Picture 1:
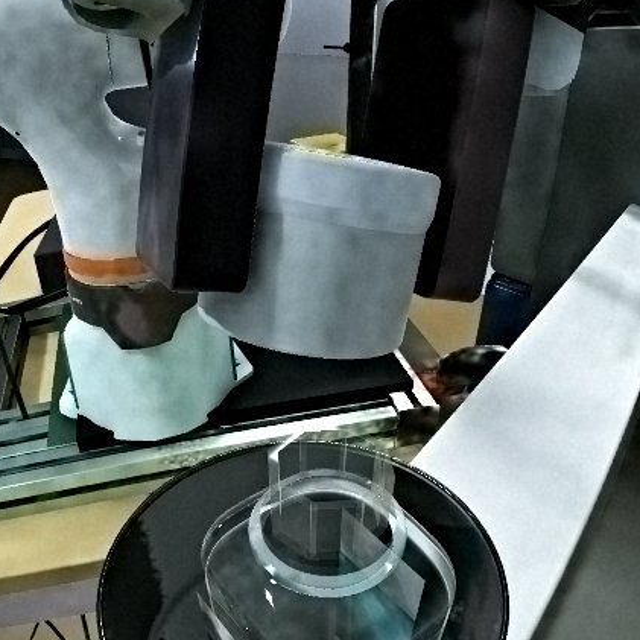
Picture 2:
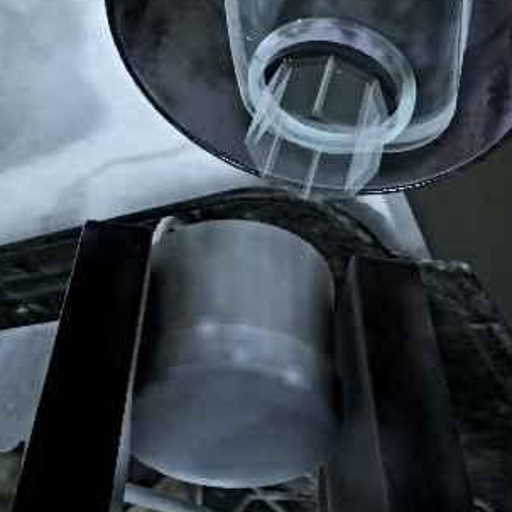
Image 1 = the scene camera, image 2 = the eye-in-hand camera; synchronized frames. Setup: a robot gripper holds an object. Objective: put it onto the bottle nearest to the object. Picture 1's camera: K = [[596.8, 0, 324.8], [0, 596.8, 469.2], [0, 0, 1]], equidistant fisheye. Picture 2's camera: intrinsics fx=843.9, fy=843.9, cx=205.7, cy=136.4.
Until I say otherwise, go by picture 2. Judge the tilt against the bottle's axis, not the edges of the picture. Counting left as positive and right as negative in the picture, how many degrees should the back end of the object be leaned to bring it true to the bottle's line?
13.0°

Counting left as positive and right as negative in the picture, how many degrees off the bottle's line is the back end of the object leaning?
-13.0°

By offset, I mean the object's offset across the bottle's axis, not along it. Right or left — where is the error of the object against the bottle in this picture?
Left

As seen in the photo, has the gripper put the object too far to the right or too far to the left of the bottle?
It has put it too far to the left.

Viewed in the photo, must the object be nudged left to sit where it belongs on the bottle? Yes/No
No

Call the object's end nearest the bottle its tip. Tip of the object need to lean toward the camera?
Yes

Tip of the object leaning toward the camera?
No
